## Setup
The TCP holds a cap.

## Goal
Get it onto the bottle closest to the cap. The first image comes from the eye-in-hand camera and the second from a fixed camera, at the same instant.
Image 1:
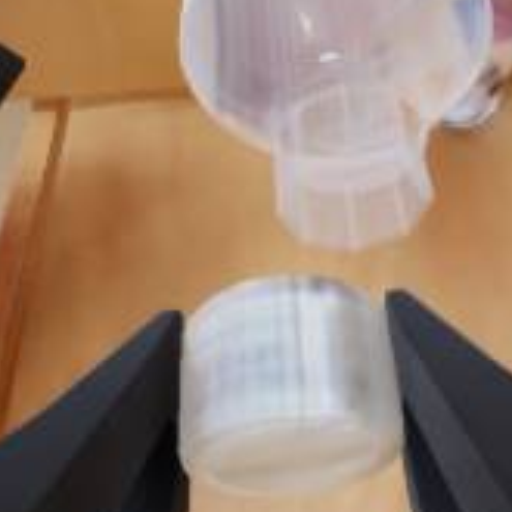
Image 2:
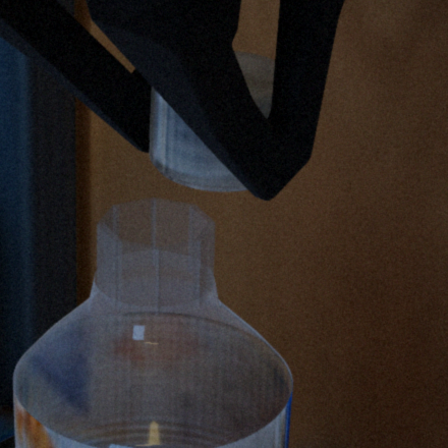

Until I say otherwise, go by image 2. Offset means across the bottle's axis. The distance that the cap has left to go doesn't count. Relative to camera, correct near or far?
Far

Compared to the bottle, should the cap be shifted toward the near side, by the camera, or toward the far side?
Toward the far side, 3.1 mm.

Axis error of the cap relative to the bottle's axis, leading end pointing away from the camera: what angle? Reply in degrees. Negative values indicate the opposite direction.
0

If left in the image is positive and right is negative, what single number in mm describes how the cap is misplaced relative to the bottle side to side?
-13.1 mm
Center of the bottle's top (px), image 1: [355, 207]
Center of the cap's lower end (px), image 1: [286, 324]
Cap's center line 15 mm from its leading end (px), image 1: [292, 428]
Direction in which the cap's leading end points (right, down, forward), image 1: [-0.09, -0.71, 0.70]
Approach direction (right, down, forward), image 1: [-0.08, -0.71, 0.70]
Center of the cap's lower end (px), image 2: [222, 164]
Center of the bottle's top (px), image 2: [156, 222]
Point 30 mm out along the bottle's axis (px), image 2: [158, 87]
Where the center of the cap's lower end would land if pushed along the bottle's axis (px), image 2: [220, 231]
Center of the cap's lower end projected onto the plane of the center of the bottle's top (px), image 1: [281, 238]
